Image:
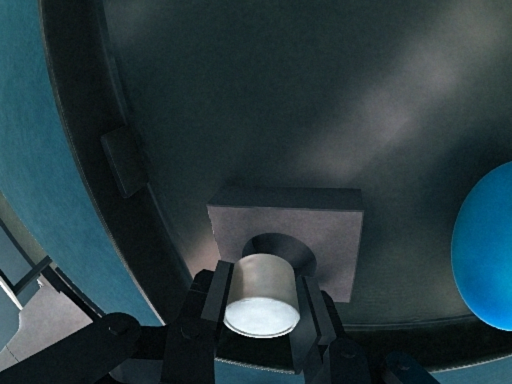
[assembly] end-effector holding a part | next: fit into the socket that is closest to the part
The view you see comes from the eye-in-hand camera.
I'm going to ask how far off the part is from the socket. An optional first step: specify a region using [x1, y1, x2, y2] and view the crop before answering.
[190, 190, 380, 380]
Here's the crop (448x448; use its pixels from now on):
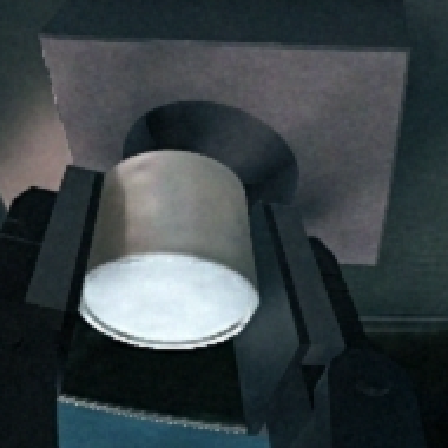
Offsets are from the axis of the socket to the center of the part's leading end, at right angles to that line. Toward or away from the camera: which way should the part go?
Toward the camera
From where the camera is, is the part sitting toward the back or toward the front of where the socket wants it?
back
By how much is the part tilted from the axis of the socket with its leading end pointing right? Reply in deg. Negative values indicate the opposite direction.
-13
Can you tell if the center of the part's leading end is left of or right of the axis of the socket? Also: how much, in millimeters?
5 mm left
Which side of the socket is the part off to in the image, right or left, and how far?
Left, 5 mm
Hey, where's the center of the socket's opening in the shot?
(208, 173)
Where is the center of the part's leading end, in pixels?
(172, 200)
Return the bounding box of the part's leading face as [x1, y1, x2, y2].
[99, 147, 246, 245]
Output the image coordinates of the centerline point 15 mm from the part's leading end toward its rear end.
(168, 264)
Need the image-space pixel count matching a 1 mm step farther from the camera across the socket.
3.7
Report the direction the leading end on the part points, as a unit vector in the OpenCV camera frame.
[0.06, -0.49, 0.87]
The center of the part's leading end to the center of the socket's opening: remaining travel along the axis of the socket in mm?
6 mm
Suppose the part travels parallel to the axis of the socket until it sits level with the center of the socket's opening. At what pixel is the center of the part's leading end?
(180, 180)
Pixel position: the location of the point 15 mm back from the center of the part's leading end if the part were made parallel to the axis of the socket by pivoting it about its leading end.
(149, 261)
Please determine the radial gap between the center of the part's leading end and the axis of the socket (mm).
7
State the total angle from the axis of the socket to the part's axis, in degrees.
13
